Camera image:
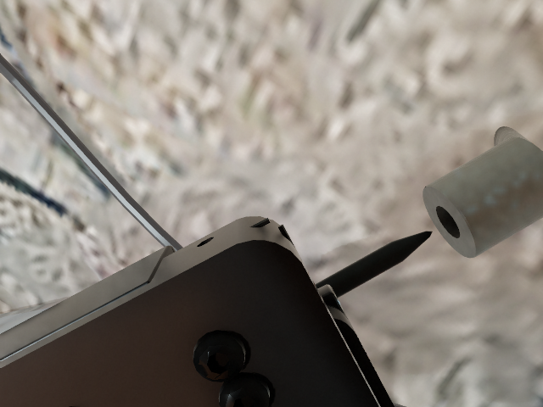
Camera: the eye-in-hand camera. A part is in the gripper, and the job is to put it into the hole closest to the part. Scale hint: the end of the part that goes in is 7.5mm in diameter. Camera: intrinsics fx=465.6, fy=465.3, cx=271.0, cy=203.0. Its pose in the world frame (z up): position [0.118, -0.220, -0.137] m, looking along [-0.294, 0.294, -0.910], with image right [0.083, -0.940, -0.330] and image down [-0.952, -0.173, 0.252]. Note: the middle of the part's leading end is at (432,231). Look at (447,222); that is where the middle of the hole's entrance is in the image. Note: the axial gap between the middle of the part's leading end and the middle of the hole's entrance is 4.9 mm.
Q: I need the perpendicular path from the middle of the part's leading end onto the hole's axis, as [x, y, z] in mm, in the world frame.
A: [1.5, -0.4, 2.5]
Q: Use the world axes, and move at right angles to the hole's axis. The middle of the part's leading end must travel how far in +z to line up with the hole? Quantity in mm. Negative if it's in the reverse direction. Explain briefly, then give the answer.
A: Move down in the image ≈ -0.1 mm, along [-0.70, -0.67, 0.25]
Move away from the camera ≈ -3.0 mm, along [-0.48, 0.17, -0.86]
z: -0.1 × 0.25 + -3.0 × -0.86 = 2.6 mm
Final answer: 2.6
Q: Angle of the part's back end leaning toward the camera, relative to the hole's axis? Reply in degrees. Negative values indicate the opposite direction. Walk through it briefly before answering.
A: If it were straight, the part would be seen about 73° from end-on
It's seen about 73° from end-on
Its back end leans 73 - 73 = 0°
Final answer: 0
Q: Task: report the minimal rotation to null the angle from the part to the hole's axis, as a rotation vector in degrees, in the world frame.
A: [1, 0, 1]
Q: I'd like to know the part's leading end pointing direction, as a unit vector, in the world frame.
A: [0.53, -0.73, -0.44]
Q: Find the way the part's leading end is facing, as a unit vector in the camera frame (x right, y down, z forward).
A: [0.87, -0.48, 0.03]
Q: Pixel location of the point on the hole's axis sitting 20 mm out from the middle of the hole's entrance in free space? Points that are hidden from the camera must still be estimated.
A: (395,252)
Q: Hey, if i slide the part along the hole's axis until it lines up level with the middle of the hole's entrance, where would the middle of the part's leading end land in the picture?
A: (445,223)
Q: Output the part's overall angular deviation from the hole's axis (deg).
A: 1
